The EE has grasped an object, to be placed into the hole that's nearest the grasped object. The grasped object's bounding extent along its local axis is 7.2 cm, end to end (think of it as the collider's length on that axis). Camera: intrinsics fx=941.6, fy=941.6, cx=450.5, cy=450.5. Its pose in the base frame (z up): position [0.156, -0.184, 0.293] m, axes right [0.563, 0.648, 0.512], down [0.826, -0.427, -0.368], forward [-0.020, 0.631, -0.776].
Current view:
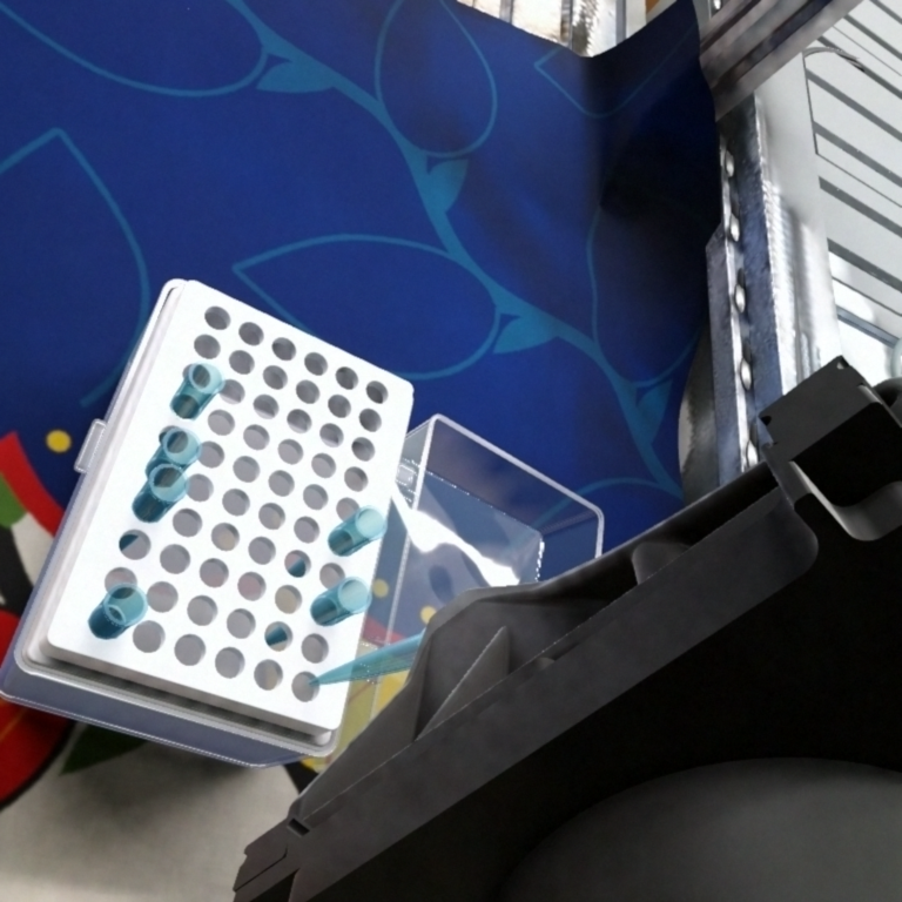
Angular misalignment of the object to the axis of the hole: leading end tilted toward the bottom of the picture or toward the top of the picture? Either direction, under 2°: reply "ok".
up

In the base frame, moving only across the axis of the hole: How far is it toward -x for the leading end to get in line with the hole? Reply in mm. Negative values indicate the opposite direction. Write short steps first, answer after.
Move toward the bottom of the picture ≈ 0.4 mm, along [0.97, -0.23, 0.00]
Move away from the viewer ≈ -0.2 mm, along [0.23, 0.97, 0.00]
x: 0.4 × 0.97 + -0.2 × 0.23 = 0.3 mm
So: -0.3

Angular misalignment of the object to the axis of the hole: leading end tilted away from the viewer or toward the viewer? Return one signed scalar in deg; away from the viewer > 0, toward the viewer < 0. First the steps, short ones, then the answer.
If it were straight, the object would be seen about 25° from end-on
It's seen about 32° from end-on
Its back end leans 32 - 25 = 7° away from the viewer, so its leading end points toward the viewer
So: -7

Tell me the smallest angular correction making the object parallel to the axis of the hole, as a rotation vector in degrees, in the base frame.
[6, -5, 0]

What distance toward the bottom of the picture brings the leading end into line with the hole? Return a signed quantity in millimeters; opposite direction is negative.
0.4

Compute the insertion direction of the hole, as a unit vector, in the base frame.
[0.00, 0.00, -1.00]

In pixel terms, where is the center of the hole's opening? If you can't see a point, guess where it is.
(305, 687)

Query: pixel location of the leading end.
(310, 683)

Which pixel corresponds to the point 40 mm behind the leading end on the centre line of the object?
(401, 656)

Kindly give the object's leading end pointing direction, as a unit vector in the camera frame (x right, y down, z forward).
[-0.62, 0.33, 0.71]

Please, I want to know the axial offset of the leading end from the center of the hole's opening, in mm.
2.9 mm

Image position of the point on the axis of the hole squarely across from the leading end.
(310, 685)

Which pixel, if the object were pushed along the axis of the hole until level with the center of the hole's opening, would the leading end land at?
(305, 685)

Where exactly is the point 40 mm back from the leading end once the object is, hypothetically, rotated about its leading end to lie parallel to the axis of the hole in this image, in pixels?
(380, 652)
